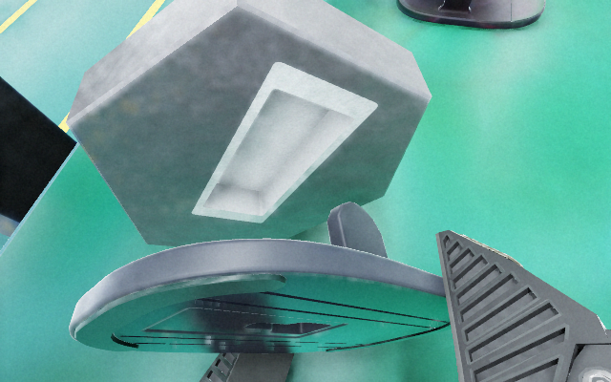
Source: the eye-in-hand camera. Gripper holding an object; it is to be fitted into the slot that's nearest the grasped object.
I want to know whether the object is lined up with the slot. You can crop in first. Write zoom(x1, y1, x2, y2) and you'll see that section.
zoom(120, 22, 480, 382)
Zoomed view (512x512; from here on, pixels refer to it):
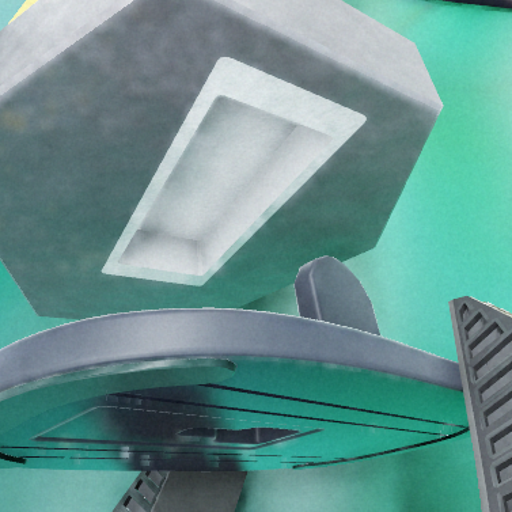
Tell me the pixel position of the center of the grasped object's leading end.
(234, 311)
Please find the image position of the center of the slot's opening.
(207, 210)
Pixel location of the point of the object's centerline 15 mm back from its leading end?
(239, 371)
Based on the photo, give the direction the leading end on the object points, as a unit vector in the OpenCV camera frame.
[-0.11, -0.82, 0.56]
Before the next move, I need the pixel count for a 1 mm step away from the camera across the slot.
2.3
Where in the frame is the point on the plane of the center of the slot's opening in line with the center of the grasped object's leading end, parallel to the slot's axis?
(228, 232)
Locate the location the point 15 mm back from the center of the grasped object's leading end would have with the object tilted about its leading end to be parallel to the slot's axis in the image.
(239, 372)
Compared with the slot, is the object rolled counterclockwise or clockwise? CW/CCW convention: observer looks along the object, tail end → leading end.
Clockwise
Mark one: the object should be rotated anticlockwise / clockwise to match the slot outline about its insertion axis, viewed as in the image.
anticlockwise
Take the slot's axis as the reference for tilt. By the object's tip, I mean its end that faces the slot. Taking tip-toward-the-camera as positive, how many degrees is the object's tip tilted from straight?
-4 degrees
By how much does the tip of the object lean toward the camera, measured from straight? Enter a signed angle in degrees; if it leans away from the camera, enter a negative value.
-4°
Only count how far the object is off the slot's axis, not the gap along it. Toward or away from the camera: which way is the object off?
Away from the camera
